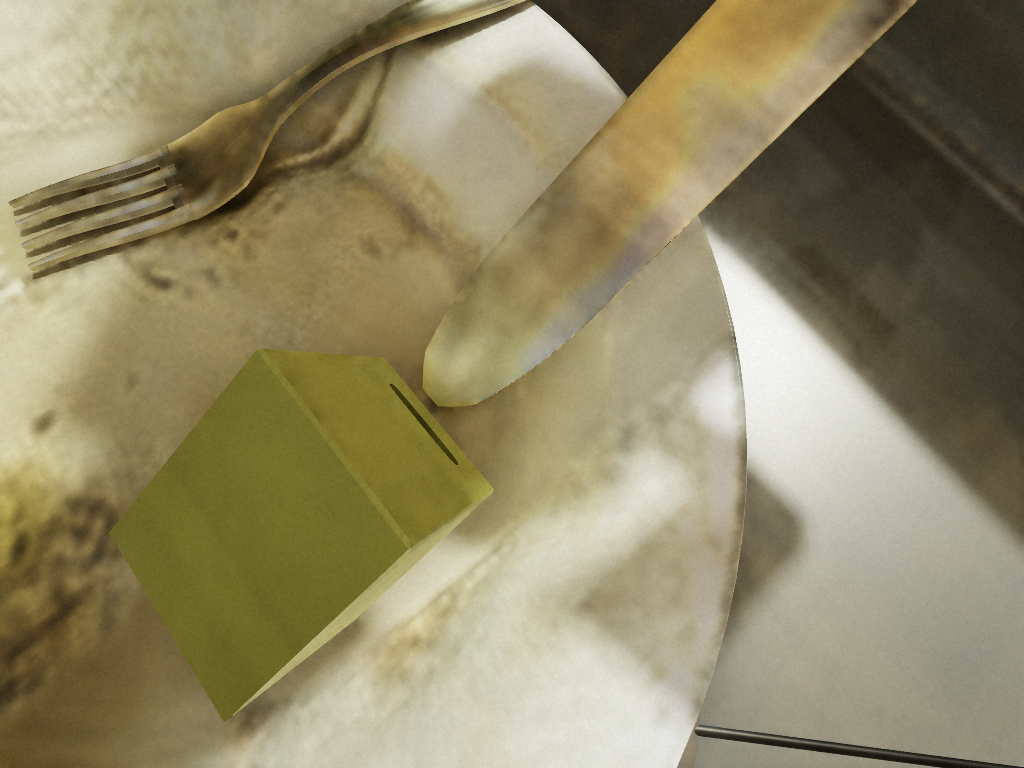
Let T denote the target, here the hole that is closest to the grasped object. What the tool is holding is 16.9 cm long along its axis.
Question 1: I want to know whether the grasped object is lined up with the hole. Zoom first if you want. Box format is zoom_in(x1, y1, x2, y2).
zoom_in(200, 90, 730, 620)
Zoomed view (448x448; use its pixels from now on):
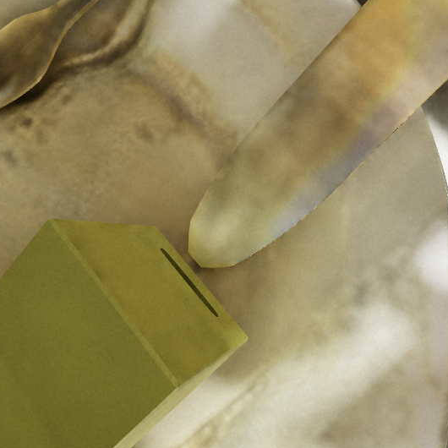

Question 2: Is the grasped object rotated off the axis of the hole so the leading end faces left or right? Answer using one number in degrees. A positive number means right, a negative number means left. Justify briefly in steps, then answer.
Leading end at (194, 259)
50 mm back along its center line: (408, 41)
If it were straight, that would be at (404, 40)
The difference has a component of 3.5 px right
At about 6.53 px/mm, that's 3.5 / 6.53 = 0.5 mm
Its back end leans asin(0.5 / 50) = 1° that way, so its leading end points left
=> -1

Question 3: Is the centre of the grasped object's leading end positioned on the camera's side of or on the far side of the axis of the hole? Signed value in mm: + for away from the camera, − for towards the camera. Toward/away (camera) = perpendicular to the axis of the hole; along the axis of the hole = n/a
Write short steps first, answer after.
Leading end at (194, 259), hole at (188, 281)
Gap along the axis ≈ 7.0 mm
Pushed straight in, it lands at (170, 284)
Its miss has a component of 14.6 px towards the camera
Scale that way ≈ 2.21 px/mm
Offset = 14.6 / 2.21 = 6.6 mm
=> -6.6

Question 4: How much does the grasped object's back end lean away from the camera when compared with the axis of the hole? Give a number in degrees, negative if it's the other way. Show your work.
Leading end at (194, 259)
50 mm back along its center line: (408, 41)
If it were straight, that would be at (404, 40)
The difference has a component of 2.5 px towards the camera
At about 2.43 px/mm, that's 2.5 / 2.43 = 1.0 mm
Its back end leans asin(1.0 / 50) = 1° that way, so its leading end points away from the camera
=> -1

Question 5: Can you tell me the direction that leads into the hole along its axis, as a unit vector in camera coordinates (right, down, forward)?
[-0.69, 0.68, 0.23]

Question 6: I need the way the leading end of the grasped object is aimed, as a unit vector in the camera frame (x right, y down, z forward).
[-0.70, 0.67, 0.25]
